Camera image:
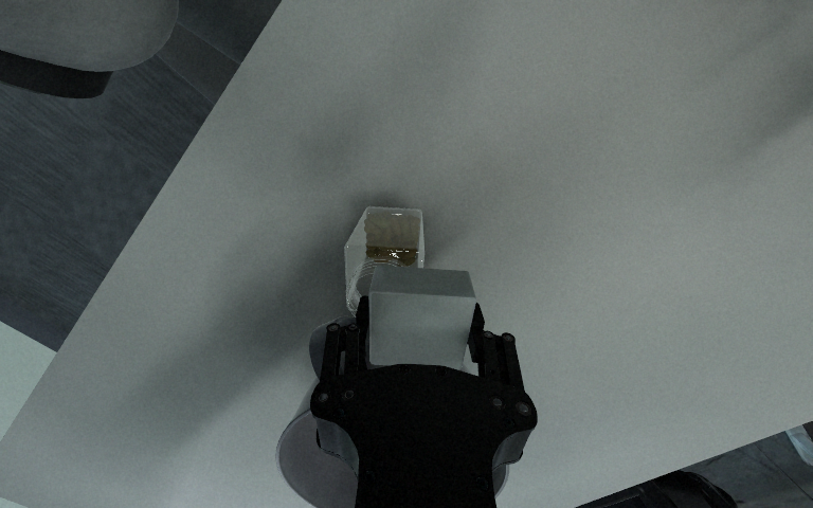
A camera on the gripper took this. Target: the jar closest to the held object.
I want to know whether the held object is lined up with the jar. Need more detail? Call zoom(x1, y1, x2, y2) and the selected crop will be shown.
zoom(310, 220, 540, 450)
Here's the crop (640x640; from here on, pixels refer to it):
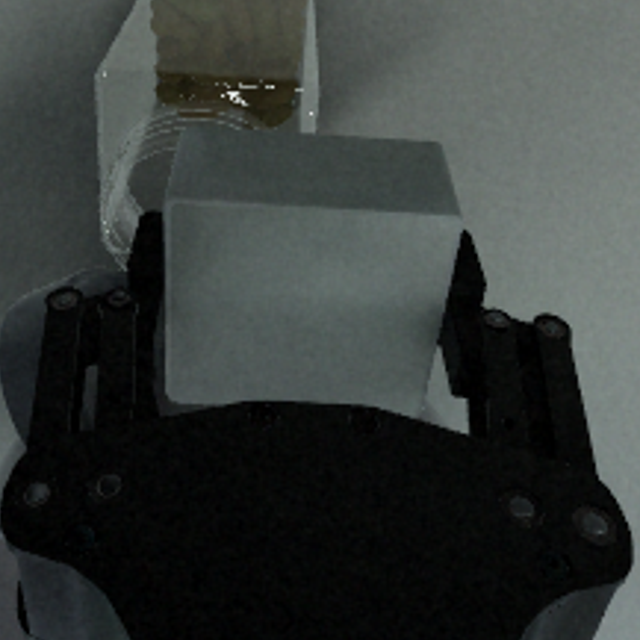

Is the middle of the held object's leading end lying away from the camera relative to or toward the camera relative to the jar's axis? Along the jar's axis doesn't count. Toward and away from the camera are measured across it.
toward

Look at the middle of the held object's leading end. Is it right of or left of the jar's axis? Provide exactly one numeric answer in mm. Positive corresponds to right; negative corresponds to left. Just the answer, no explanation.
25.8

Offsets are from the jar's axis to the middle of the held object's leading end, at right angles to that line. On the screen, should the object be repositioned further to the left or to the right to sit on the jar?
It should be repositioned further to the left.

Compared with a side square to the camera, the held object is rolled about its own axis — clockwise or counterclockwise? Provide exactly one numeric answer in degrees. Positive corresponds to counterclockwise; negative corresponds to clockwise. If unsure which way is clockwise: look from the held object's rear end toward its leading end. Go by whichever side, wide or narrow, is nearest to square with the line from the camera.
-4

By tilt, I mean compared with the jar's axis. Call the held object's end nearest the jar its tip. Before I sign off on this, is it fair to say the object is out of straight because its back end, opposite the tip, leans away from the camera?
Yes
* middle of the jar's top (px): (194, 225)
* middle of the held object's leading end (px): (303, 236)
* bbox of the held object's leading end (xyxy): [180, 124, 445, 333]
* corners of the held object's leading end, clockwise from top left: (180, 124), (445, 141), (409, 333), (180, 318)
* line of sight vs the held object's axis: 40 degrees
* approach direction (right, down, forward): [0.03, -0.44, 0.90]
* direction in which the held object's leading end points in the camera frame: [0.03, -0.49, 0.87]
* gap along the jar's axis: 4.4 mm
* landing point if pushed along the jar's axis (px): (303, 225)
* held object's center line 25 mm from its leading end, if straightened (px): (303, 309)
